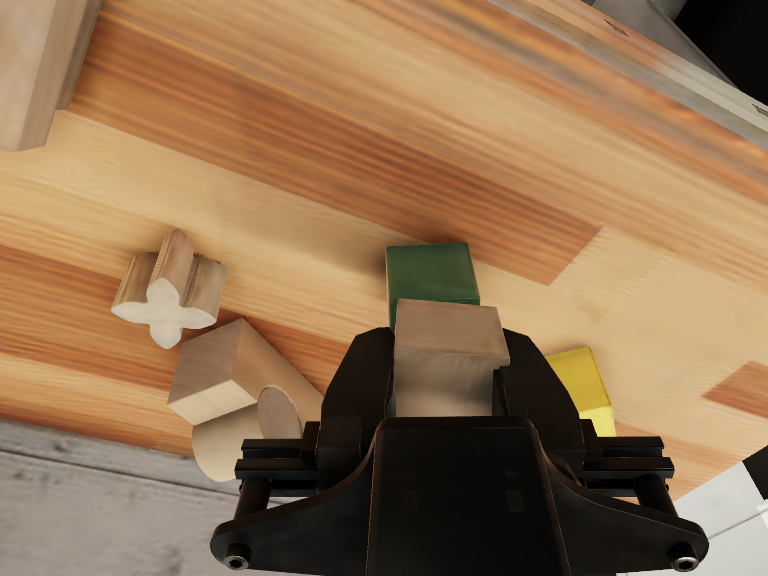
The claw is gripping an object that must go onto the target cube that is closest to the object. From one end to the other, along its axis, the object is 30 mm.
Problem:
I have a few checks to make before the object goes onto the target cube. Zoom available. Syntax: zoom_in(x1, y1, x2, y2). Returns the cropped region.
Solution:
zoom_in(320, 230, 550, 460)
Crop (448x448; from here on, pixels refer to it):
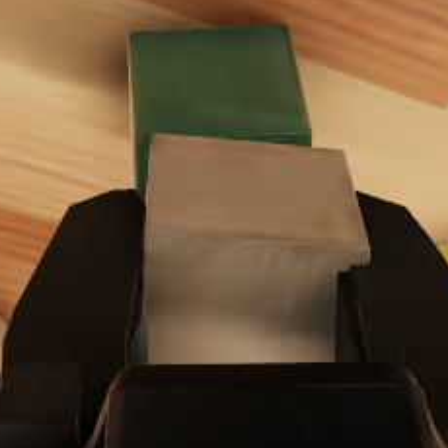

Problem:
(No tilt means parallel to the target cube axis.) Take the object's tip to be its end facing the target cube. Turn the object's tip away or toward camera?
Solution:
toward

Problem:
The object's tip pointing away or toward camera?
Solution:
away

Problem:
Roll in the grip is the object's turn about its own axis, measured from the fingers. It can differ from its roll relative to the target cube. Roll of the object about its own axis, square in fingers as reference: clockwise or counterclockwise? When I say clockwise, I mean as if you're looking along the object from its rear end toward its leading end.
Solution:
clockwise

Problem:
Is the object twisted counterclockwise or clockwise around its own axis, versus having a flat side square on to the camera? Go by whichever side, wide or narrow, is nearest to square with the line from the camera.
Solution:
clockwise

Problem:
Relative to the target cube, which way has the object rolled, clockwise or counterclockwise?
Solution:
clockwise

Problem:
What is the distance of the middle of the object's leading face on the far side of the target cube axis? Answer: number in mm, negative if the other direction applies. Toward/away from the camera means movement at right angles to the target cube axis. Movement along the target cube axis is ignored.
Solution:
-4.8

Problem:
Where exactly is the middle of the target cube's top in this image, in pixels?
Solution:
(222, 200)

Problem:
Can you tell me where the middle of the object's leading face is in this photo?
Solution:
(237, 220)

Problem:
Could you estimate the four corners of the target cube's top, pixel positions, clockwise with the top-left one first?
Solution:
(134, 143), (314, 134), (301, 251), (138, 259)

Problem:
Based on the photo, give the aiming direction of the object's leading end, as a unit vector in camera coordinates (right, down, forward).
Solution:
[0.05, -0.42, 0.91]

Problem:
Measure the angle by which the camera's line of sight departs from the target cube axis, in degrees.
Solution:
48.7

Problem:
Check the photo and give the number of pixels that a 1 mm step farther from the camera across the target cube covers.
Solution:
4.0

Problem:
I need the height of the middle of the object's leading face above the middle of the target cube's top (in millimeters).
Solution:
8.8

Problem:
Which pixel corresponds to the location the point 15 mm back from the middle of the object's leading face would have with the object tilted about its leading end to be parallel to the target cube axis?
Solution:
(248, 295)

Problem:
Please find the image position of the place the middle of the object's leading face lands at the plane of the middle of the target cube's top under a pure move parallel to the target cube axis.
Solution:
(231, 179)
